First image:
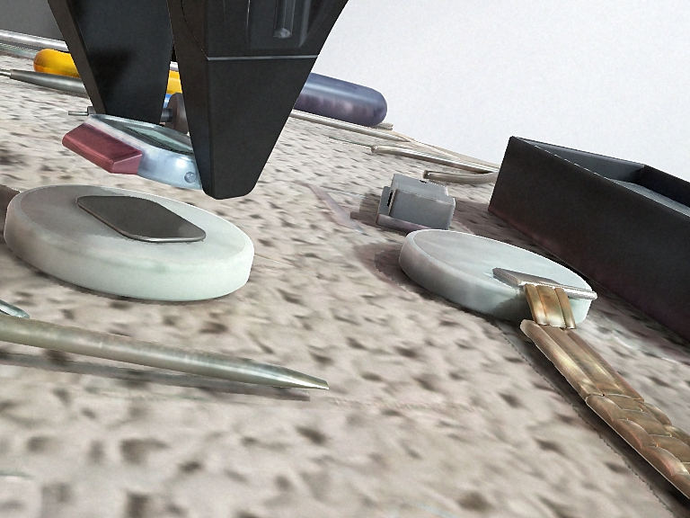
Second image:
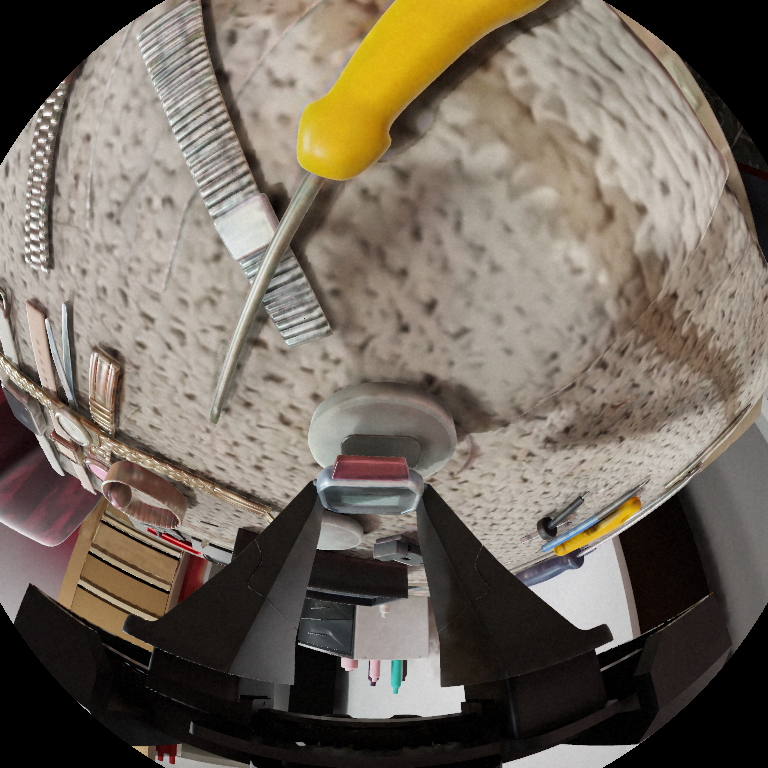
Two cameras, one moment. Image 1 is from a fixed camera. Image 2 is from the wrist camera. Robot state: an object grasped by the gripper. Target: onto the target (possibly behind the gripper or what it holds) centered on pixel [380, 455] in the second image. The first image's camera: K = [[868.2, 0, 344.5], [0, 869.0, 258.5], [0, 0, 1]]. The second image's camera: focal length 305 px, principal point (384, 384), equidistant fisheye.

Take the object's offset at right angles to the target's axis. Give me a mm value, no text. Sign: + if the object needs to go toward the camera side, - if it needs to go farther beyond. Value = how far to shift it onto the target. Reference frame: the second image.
-1
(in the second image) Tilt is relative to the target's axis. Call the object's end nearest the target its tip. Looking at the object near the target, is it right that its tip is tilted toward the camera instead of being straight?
Yes
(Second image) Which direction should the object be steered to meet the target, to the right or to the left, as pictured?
It should be steered to the right.
